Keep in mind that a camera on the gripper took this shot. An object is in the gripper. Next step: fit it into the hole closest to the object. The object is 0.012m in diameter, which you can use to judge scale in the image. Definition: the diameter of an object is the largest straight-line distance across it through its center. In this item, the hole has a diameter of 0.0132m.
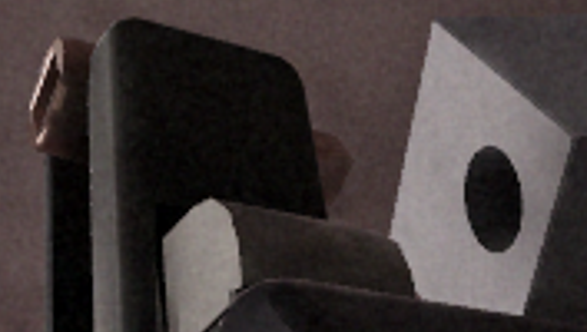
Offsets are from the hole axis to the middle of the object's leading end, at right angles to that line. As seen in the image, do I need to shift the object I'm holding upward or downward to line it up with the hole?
downward

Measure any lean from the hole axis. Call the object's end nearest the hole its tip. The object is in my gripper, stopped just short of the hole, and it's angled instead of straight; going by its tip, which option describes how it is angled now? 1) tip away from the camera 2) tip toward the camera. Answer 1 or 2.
1

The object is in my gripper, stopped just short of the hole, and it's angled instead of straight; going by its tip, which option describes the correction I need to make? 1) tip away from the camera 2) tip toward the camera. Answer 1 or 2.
2

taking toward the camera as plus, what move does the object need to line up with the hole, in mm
-2.6 mm

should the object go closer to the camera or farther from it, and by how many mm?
farther from the camera, 2.6 mm

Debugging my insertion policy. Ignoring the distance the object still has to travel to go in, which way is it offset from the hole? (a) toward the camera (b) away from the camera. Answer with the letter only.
a

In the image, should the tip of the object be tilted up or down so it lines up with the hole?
up
